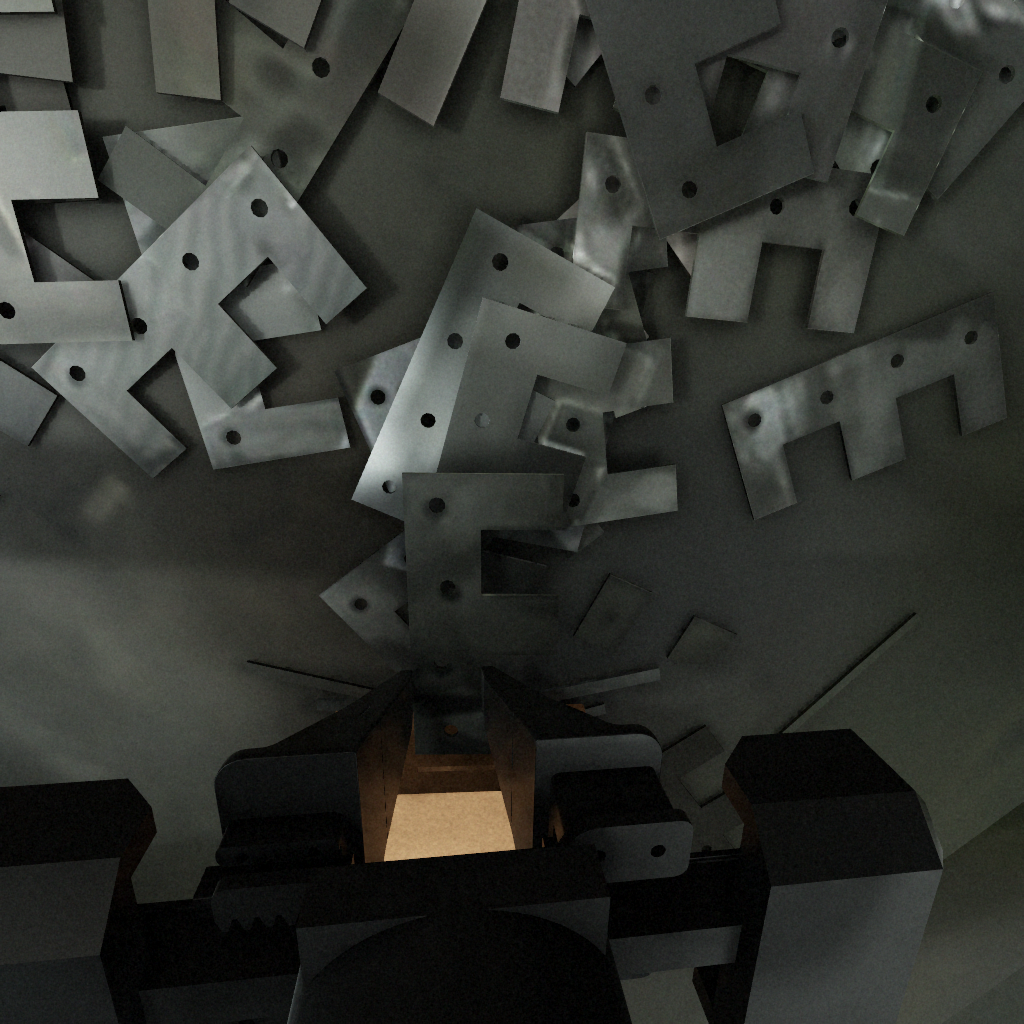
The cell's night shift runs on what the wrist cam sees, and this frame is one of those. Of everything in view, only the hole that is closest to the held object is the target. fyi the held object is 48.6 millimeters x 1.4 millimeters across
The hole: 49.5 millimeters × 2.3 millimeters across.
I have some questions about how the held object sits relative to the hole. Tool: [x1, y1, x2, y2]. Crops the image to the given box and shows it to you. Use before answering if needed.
[160, 340, 680, 860]
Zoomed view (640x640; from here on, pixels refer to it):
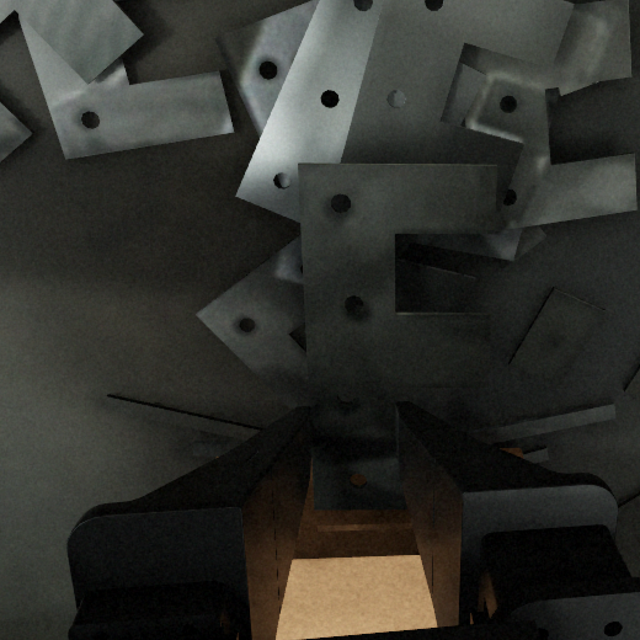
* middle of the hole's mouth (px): (399, 526)
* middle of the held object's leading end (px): (399, 508)
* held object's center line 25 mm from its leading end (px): (398, 434)
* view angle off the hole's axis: 47.0°
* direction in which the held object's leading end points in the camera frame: [-0.01, 0.95, 0.30]
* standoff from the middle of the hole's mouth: 11 mm
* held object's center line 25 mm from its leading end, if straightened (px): (400, 435)
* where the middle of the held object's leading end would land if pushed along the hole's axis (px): (398, 540)

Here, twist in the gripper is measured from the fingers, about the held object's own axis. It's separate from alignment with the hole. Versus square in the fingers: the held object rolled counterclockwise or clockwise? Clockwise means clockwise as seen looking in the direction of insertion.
clockwise

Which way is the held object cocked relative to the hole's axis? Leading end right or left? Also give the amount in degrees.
0.9° right

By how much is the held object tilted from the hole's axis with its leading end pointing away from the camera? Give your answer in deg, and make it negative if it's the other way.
-1.2

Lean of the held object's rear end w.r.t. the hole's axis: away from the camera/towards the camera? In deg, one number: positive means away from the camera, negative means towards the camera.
1.2

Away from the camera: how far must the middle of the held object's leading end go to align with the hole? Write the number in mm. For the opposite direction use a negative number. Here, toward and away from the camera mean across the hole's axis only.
5

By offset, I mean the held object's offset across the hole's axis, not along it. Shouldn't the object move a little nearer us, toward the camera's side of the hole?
No

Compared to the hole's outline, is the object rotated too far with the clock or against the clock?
with
